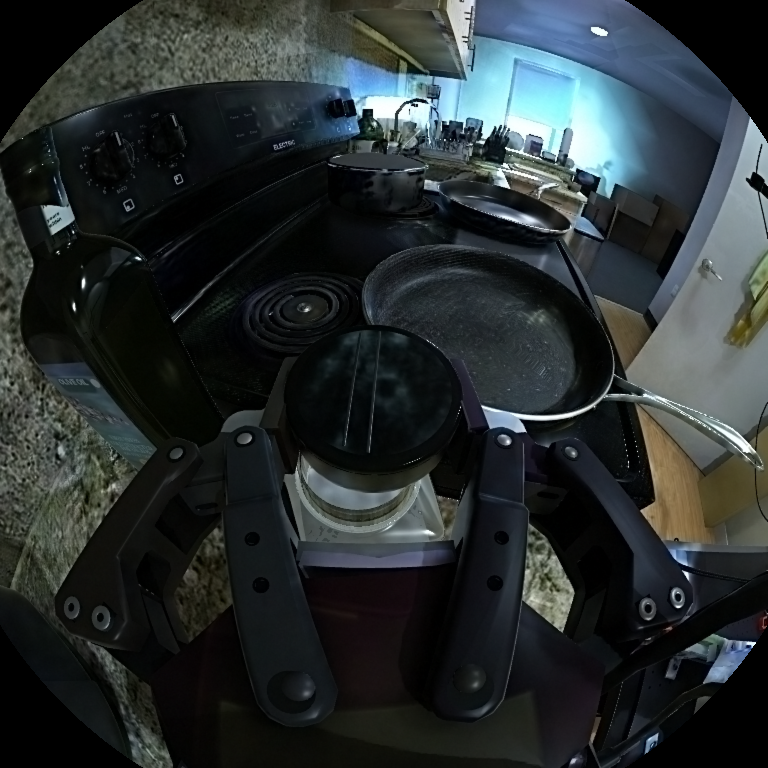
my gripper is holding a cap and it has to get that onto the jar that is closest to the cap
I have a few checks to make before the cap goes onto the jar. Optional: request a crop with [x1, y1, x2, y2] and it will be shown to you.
[270, 350, 520, 600]
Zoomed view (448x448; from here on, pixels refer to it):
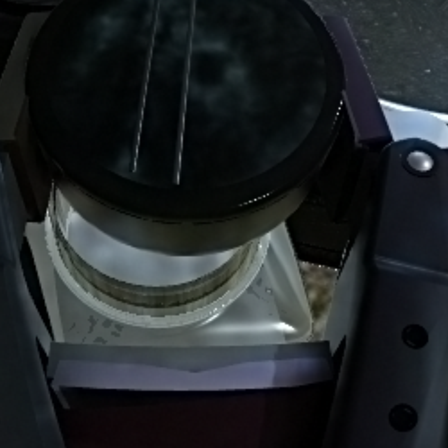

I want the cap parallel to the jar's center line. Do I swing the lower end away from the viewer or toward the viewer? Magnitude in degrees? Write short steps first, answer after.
If it were straight, the cap would be seen about 34° from end-on
It's seen about 32° from end-on
Its upper end leans 34 - 32 = 2° toward the viewer, so its lower end points away from the viewer
Final answer: Toward, 2°

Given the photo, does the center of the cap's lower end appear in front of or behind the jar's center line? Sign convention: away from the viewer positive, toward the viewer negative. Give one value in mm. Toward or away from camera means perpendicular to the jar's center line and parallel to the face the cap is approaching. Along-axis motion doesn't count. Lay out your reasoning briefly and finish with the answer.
Lower end at (184, 121), jar at (155, 186)
Gap along the axis ≈ 20.0 mm
Pushed straight on, it lands at (181, 171)
Its miss has a component of 15.6 px away from the viewer
Scale that way ≈ 3.98 px/mm
Offset = 15.6 / 3.98 = 3.9 mm
Final answer: 3.9

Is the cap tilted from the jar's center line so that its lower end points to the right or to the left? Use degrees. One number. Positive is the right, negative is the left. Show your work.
Lower end at (184, 121)
10 mm back along its center line: (185, 92)
If it were straight, that would be at (185, 90)
The difference has a component of 0.3 px to the left
At about 5.59 px/mm, that's 0.3 / 5.59 = 0.1 mm
Its upper end leans asin(0.1 / 10) = 1° that way, so its lower end points to the right
Final answer: 1
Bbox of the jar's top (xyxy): [46, 97, 266, 292]
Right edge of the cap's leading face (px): (322, 121)
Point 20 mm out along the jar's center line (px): (154, 138)
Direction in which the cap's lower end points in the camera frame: [-0.05, 0.61, 0.79]
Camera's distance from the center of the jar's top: 12.4 cm
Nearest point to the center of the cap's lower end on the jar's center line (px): (154, 138)
